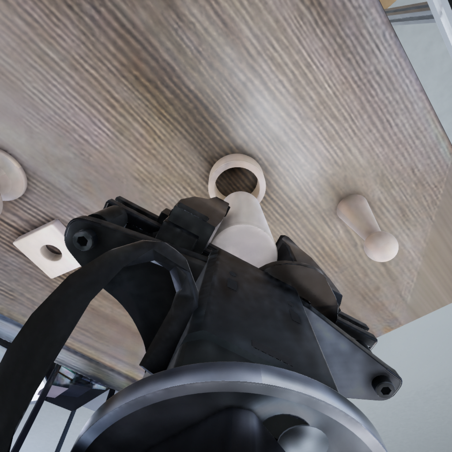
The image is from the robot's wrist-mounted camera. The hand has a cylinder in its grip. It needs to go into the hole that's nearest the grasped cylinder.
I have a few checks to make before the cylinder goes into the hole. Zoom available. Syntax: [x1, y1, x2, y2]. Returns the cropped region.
[70, 110, 330, 370]
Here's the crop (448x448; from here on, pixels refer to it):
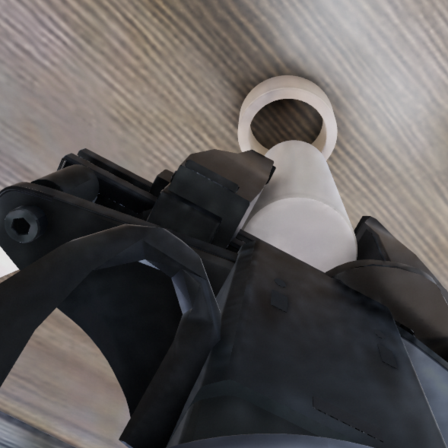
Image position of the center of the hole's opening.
(287, 136)
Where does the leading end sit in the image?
(293, 175)
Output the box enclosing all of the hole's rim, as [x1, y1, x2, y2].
[248, 99, 326, 169]
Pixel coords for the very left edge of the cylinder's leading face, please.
(258, 178)
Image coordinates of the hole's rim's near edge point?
(284, 99)
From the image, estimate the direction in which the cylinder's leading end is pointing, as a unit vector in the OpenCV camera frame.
[0.04, -0.26, 0.97]
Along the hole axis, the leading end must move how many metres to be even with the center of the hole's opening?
0.0058 m
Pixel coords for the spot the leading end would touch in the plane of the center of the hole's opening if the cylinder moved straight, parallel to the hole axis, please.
(292, 168)
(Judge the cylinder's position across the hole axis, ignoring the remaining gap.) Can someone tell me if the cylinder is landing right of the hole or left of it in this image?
It's landing right of it.
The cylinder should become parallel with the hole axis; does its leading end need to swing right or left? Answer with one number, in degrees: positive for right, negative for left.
-1
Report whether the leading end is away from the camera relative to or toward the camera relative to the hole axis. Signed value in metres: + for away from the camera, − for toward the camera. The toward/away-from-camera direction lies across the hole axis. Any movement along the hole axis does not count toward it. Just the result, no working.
0.0152
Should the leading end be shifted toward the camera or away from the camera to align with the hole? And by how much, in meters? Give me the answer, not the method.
Toward, 0.0152 m
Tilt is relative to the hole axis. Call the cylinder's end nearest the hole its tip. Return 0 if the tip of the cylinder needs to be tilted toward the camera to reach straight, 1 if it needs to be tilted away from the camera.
0
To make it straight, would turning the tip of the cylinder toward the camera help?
Yes
